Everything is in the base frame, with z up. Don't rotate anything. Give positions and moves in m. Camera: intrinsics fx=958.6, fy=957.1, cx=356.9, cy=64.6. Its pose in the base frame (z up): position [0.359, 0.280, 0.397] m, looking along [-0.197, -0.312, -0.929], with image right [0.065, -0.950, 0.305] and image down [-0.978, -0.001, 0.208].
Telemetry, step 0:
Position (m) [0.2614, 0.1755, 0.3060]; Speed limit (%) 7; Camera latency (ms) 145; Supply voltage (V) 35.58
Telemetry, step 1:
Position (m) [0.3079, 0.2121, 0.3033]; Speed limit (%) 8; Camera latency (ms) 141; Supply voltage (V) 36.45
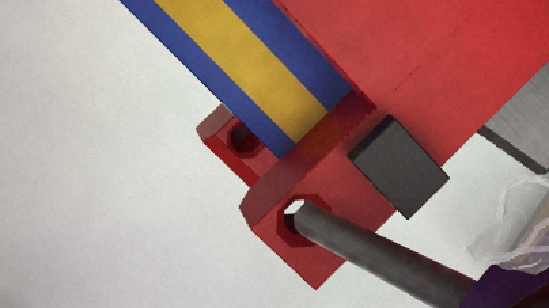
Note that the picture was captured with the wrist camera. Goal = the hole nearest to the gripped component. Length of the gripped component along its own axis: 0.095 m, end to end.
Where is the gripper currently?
[0.3079, 0.2121, 0.3033]
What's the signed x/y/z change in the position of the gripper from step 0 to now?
[0.0465, 0.0366, -0.0027]
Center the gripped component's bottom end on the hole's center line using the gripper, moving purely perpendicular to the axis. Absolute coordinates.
[0.3059, 0.2104, 0.3033]
